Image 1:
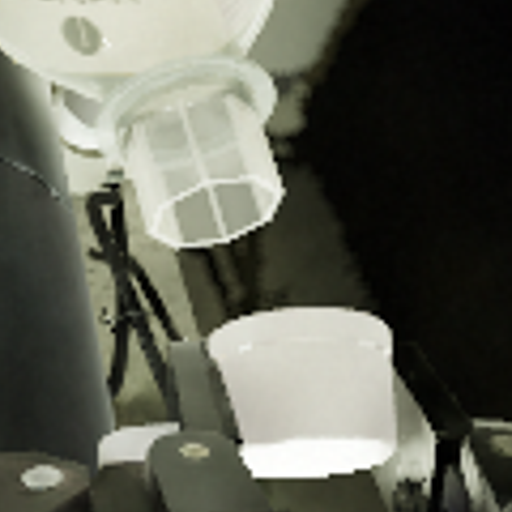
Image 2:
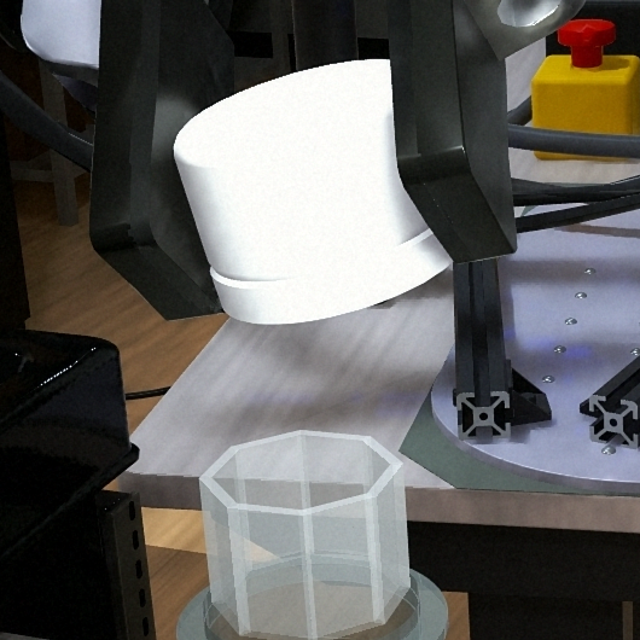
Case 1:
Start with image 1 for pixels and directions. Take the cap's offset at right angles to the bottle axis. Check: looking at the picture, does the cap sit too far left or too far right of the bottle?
Too far right
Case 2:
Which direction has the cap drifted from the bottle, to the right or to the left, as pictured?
It has drifted to the right.
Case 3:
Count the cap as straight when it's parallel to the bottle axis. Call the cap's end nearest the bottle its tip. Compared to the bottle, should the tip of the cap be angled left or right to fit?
Left.
